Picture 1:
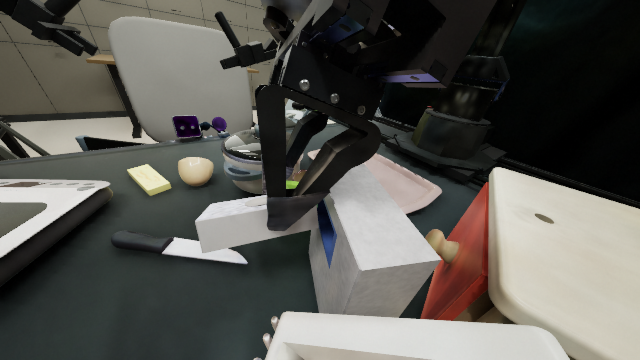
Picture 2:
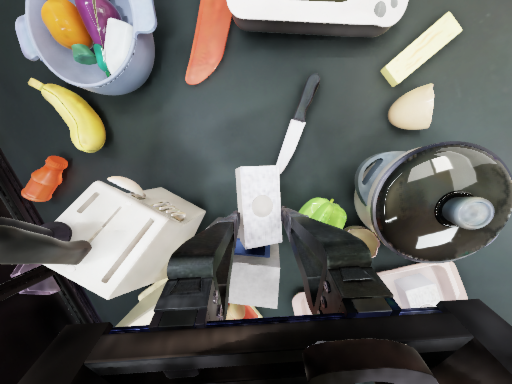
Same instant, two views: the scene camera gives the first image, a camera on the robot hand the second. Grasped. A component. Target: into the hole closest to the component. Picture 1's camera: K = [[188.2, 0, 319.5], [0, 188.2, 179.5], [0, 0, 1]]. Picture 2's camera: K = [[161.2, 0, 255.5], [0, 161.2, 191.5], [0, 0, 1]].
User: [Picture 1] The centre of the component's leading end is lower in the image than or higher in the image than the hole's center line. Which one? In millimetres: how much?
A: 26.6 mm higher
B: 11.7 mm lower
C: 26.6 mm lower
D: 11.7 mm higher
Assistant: D

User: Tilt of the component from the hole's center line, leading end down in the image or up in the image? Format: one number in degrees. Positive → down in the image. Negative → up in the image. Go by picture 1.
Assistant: -7.4

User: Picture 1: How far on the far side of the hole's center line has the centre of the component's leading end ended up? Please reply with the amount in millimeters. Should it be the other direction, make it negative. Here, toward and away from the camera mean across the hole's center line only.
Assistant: 11.6

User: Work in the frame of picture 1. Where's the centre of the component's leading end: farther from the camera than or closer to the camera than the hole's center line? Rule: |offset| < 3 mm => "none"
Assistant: farther

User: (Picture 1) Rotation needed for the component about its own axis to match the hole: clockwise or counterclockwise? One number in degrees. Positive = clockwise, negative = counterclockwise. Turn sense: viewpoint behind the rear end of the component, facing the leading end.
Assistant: 23.7

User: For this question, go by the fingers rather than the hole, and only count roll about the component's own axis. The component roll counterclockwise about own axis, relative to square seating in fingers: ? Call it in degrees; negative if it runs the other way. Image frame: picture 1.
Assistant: 17.1
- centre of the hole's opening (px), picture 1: (323, 221)
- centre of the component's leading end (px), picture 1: (311, 206)
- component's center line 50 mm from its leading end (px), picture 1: (241, 219)
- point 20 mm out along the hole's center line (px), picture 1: (294, 224)
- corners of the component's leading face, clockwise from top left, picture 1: (304, 188), (316, 199), (319, 228), (307, 211)
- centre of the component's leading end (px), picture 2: (260, 242)
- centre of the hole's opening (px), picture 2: (243, 246)
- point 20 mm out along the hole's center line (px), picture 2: (244, 226)
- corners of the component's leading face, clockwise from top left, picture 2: (240, 241), (273, 235), (282, 242), (245, 249)
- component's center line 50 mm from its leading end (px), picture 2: (257, 190)
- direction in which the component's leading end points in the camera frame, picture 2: [0.06, 1.00, 0.08]
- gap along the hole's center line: 6.1 mm
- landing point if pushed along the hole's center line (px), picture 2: (260, 248)
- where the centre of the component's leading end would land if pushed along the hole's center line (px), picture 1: (319, 205)
